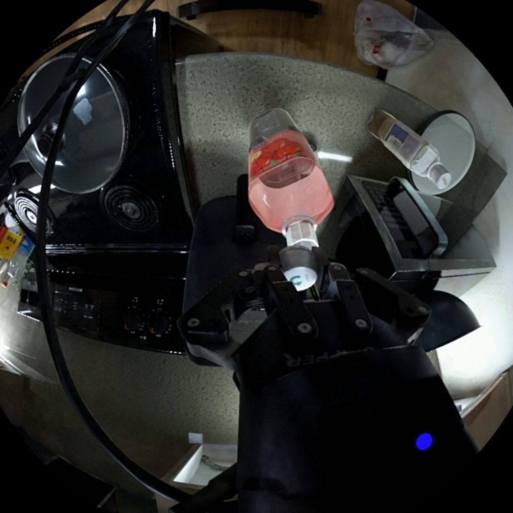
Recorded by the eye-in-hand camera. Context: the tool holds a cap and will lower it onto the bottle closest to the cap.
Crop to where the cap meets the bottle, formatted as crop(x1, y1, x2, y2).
crop(230, 200, 330, 300)
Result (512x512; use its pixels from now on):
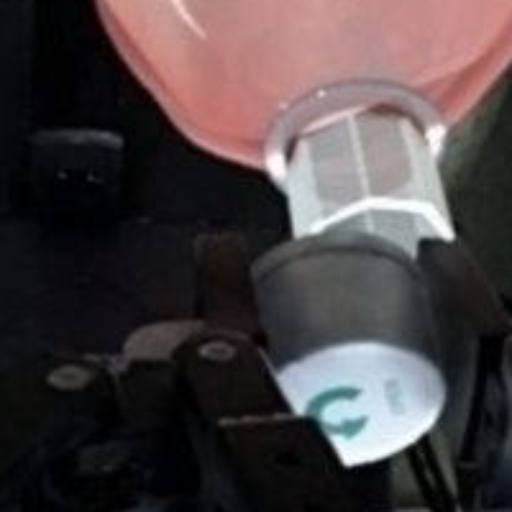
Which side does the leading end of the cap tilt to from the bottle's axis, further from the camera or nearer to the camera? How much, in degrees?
9 degrees further
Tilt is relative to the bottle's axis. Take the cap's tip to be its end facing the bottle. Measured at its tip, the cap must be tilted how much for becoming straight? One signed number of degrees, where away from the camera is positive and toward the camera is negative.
-9°
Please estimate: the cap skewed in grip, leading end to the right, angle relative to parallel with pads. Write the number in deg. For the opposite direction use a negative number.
0
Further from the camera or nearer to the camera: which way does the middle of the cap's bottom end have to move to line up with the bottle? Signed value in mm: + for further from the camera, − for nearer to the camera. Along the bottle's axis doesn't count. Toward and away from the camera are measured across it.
-3.2
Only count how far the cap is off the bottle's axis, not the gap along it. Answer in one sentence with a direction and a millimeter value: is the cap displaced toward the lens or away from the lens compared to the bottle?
It is displaced 3.2 mm away from the lens.
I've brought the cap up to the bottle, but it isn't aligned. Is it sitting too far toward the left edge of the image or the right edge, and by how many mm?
The left edge, 8.8 mm
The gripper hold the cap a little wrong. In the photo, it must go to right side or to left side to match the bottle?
Right side
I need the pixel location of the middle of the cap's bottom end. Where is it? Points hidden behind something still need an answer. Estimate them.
[330, 299]
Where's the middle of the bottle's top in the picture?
[376, 249]
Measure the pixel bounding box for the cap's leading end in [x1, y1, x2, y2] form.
[236, 228, 424, 362]
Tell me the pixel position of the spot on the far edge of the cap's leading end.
[343, 360]
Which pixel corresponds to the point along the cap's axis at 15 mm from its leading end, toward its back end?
[343, 368]
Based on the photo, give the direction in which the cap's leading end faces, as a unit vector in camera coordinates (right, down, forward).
[0.00, -0.71, 0.71]
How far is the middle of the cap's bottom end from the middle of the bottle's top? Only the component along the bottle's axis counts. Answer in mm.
5.9 mm
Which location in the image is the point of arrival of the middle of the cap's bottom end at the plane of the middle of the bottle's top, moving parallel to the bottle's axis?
[326, 270]
